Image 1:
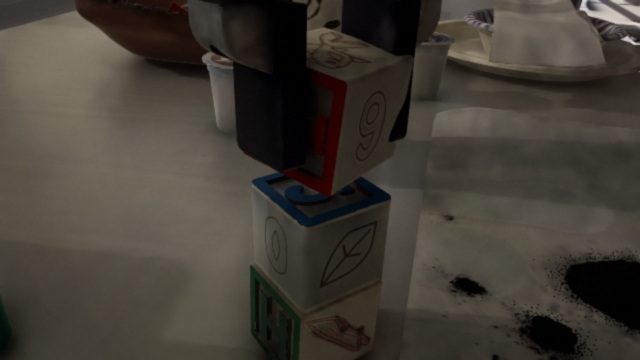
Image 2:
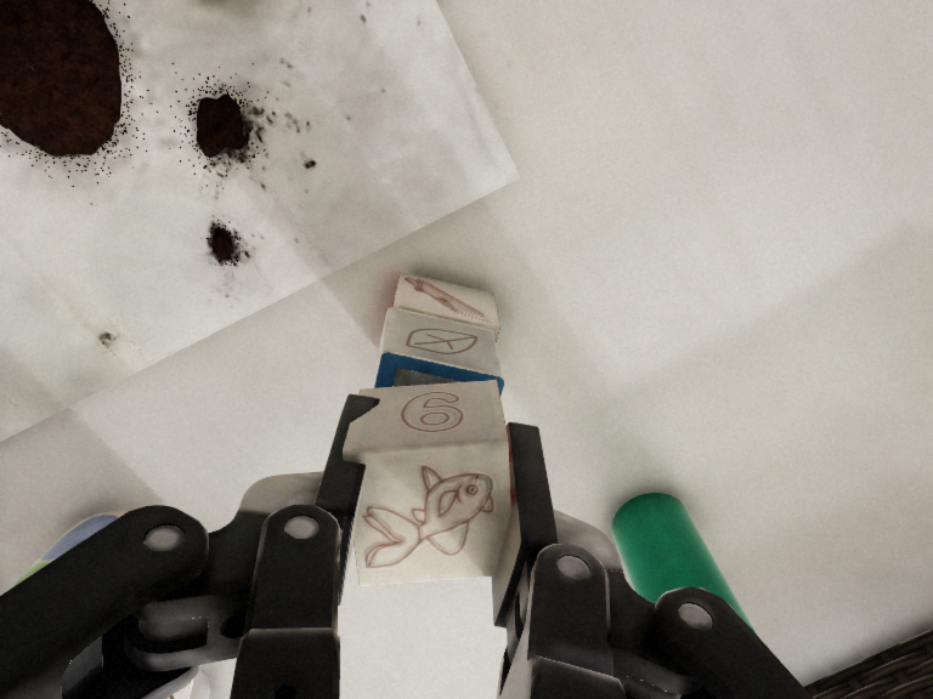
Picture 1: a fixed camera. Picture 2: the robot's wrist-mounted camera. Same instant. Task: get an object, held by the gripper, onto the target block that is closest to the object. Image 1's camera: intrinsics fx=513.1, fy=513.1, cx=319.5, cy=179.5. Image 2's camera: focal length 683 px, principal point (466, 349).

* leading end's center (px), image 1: (319, 155)
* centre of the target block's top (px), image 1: (320, 187)
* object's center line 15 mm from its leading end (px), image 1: (325, 105)
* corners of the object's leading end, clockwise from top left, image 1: (242, 152), (311, 122), (393, 158), (330, 198)
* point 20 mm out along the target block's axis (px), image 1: (323, 122)
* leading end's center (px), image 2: (433, 443)
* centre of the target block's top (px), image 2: (430, 419)
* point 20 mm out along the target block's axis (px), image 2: (429, 466)
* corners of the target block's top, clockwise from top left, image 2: (381, 351), (507, 379), (474, 480), (357, 456)
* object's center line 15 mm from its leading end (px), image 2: (432, 476)
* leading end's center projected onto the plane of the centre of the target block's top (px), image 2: (433, 420)
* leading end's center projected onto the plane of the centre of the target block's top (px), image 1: (318, 188)
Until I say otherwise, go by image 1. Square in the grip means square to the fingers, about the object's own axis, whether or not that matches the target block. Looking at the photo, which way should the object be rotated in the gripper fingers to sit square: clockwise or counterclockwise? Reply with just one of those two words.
clockwise
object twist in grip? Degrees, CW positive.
-14.5°
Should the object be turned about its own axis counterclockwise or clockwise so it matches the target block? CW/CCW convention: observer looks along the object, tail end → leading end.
clockwise
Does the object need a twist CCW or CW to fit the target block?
It needs a 17.9° twist CW.
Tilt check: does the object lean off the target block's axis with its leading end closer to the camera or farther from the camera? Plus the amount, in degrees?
3.2° farther
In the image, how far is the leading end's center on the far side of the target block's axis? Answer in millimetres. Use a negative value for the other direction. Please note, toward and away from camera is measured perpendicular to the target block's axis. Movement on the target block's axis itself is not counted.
-0.4
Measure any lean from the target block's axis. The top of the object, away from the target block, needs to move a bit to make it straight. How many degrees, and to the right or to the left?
4.2° to the left
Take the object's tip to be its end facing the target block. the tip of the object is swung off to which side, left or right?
left
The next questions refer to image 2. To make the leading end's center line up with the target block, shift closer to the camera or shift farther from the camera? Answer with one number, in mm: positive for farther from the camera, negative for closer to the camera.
-0.3
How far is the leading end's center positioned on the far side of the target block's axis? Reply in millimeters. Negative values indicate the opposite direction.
+0.3
